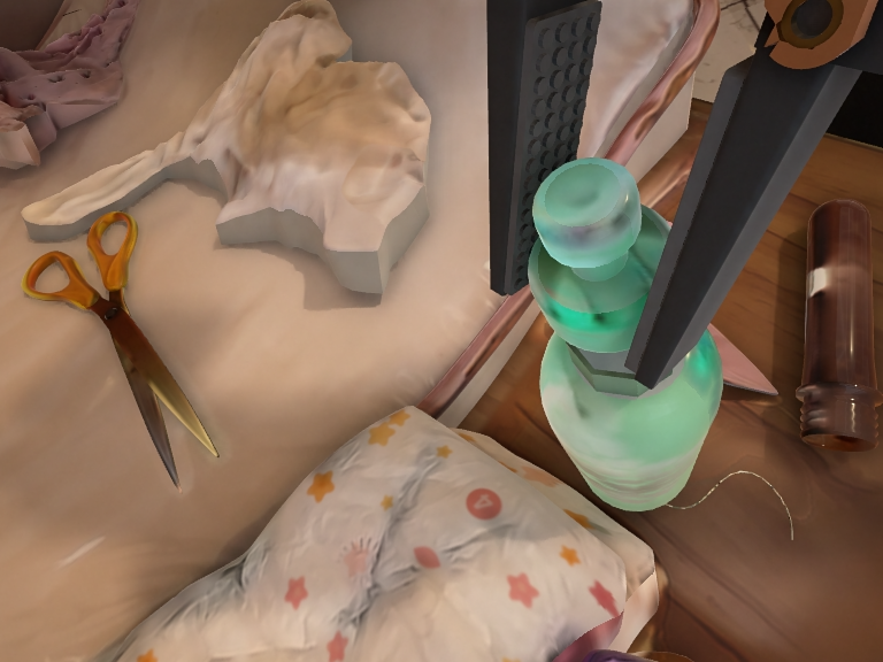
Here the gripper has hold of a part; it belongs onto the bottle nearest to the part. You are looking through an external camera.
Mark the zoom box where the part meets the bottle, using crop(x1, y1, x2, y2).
crop(470, 140, 790, 460)
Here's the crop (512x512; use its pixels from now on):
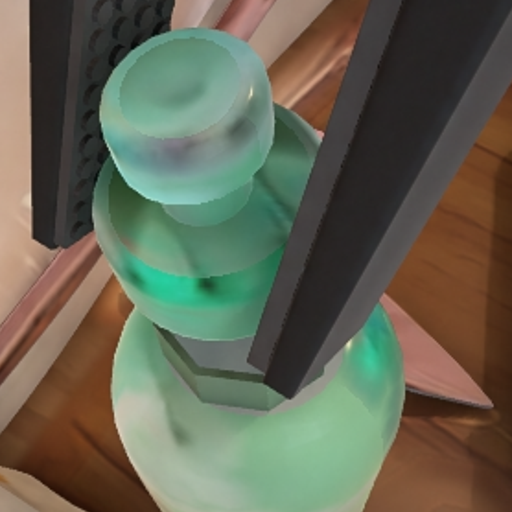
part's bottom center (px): (220, 241)
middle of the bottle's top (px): (241, 302)
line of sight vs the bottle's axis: 24°
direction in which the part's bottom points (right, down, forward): [0.39, 0.36, 0.85]
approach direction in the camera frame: [0.34, 0.40, 0.85]
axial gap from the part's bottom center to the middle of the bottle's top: 6.1 mm
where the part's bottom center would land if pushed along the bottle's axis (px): (222, 259)

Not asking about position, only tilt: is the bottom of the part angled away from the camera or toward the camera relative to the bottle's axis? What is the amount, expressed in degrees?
away, 3°

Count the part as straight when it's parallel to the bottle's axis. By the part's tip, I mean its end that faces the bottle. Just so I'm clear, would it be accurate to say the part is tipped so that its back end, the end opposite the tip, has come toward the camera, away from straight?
Yes

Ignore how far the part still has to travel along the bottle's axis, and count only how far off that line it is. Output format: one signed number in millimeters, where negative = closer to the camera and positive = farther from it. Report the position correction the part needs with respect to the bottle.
-8.2

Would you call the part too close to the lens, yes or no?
No

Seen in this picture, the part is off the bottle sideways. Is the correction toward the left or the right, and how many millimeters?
Toward the right, 2.0 mm

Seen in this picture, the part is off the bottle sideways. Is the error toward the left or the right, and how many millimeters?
Toward the left, 2.0 mm

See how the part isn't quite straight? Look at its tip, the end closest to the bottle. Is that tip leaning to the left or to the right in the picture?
Right

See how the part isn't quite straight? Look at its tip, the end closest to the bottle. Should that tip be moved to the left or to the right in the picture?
Left
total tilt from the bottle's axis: 4°
